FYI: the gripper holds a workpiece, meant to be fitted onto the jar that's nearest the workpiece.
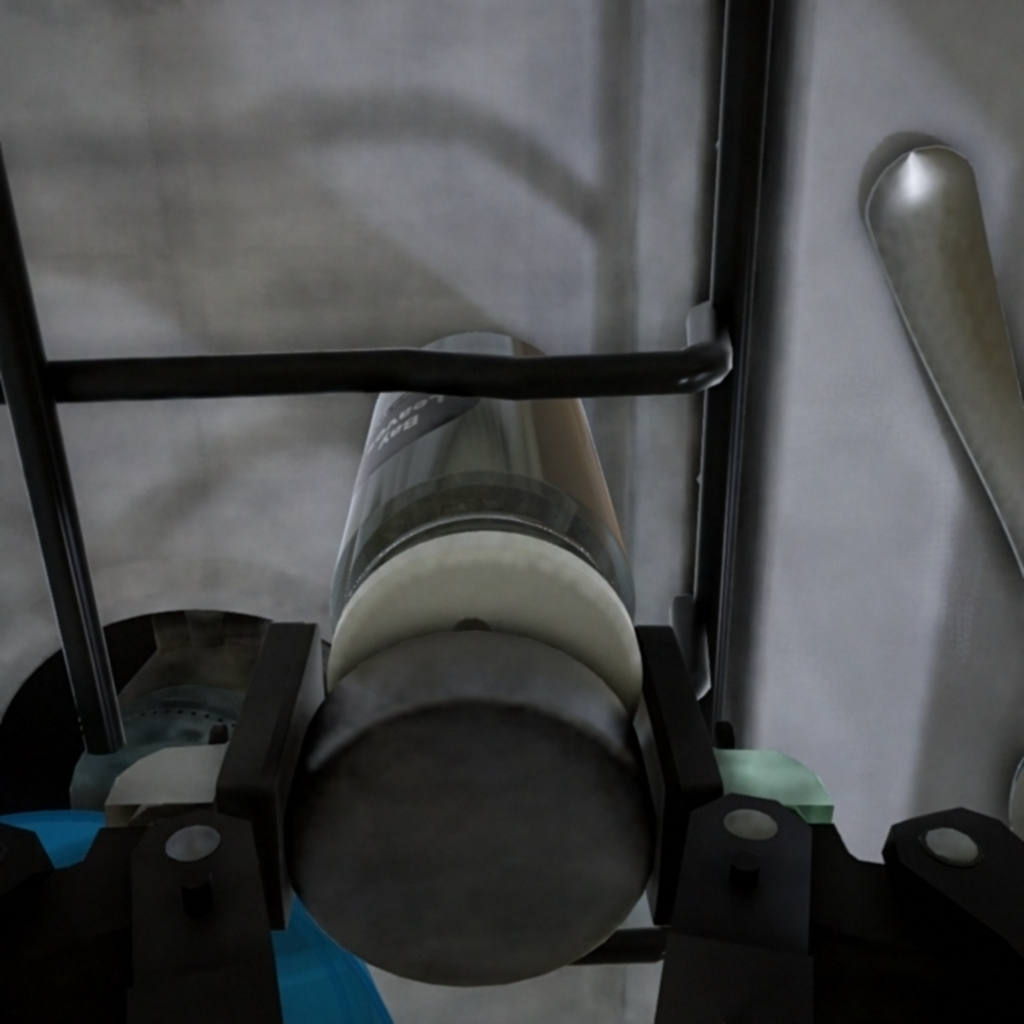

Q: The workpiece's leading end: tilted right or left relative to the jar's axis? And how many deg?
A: Right, 1 degree

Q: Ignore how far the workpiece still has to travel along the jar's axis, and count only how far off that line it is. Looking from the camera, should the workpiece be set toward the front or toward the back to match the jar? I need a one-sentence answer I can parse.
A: It should be set toward the front.

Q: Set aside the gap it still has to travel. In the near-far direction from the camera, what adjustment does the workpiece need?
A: Move it nearer the camera.
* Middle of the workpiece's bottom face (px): [471, 777]
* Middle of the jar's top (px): [485, 692]
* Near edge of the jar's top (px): [483, 550]
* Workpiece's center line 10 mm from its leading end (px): [470, 829]
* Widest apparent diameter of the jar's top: 315 px
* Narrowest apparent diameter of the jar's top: 265 px
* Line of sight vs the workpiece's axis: 38 degrees
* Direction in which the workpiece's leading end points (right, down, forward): [-0.02, -0.40, 0.91]
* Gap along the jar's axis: 0.9 mm
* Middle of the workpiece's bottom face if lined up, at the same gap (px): [485, 697]
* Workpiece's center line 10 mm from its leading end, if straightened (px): [472, 830]
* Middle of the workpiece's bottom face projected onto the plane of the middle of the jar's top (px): [471, 772]
